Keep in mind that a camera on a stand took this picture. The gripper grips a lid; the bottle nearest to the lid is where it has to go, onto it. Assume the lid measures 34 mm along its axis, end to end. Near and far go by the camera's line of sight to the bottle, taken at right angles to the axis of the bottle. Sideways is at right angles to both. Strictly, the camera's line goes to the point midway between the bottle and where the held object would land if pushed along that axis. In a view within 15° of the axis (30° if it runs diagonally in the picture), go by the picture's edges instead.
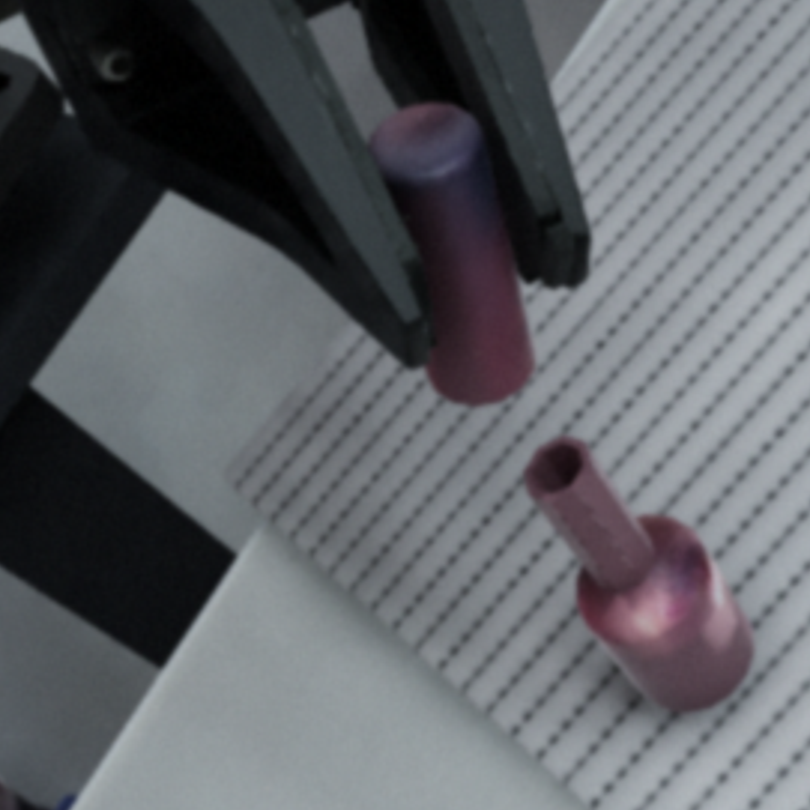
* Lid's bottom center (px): (482, 368)
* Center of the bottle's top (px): (557, 468)
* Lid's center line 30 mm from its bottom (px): (430, 166)
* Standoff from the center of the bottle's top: 27.2 mm
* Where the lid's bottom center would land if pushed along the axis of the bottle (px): (562, 479)

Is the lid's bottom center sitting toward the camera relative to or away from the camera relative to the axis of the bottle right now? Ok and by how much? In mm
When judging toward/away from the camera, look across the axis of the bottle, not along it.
Toward, 2.6 mm

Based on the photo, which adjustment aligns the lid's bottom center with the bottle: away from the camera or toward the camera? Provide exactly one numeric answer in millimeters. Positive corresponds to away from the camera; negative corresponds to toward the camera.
2.6

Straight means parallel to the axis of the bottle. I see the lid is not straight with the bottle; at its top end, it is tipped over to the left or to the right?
It is tipped to the right.

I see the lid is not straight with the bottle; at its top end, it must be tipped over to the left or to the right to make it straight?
It must be tipped to the left.
